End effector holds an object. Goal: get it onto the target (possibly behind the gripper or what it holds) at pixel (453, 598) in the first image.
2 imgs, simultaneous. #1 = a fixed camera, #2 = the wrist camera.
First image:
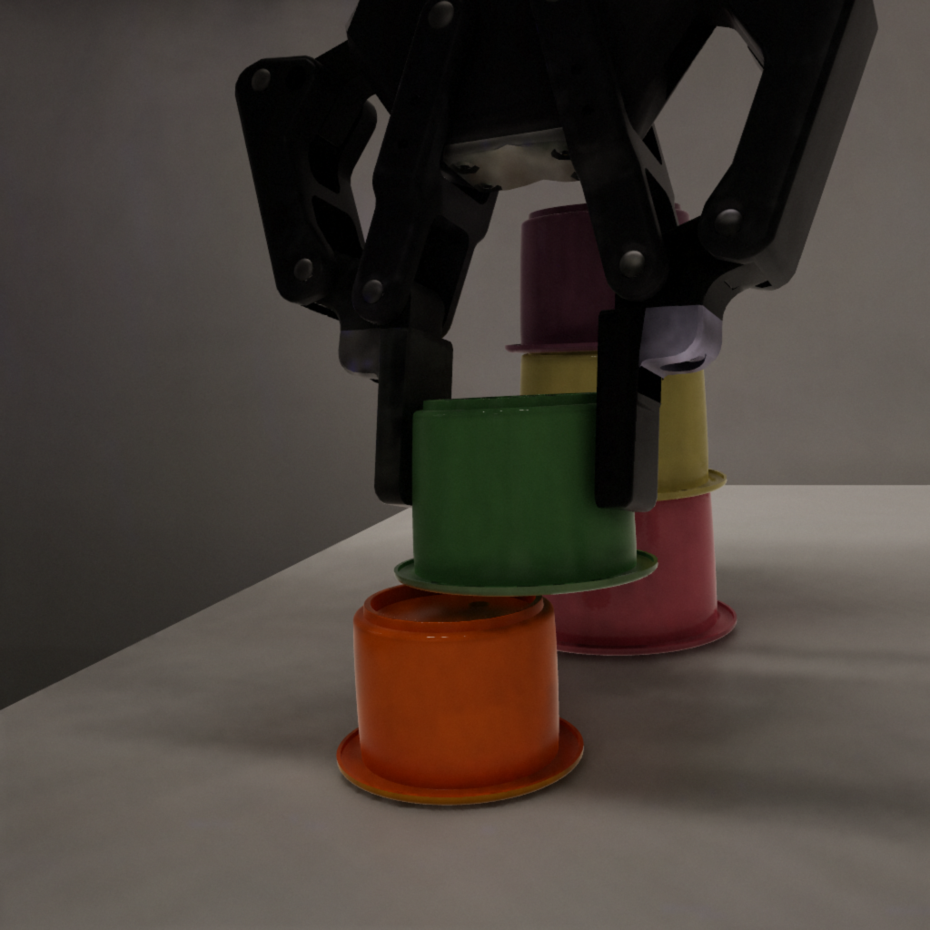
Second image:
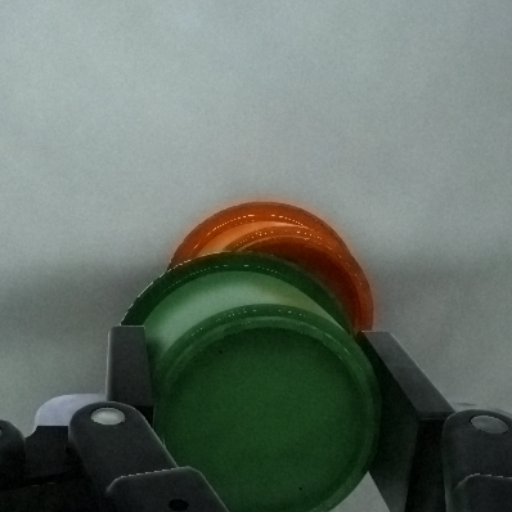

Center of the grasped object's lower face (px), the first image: [525, 572]
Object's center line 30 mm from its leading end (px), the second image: [257, 415]
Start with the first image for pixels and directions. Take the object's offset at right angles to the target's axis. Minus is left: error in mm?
15.2 mm
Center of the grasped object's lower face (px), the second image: [232, 373]
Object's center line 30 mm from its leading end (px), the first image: [519, 429]
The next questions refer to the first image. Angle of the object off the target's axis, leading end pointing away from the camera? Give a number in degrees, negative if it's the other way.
-3.1
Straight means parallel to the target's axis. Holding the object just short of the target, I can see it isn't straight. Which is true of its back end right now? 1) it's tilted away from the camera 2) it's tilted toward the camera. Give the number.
1
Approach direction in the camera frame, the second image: [0.05, -0.16, 0.99]
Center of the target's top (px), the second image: [283, 319]
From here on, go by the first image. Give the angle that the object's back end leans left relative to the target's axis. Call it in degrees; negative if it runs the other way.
+0.2
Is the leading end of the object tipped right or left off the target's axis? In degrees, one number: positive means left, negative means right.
-0.2
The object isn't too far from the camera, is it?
Yes, it is.
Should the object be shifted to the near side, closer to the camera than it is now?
Yes
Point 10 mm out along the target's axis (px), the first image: [450, 550]
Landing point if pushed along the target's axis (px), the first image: [525, 587]
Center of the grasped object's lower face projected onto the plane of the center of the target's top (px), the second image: [230, 370]
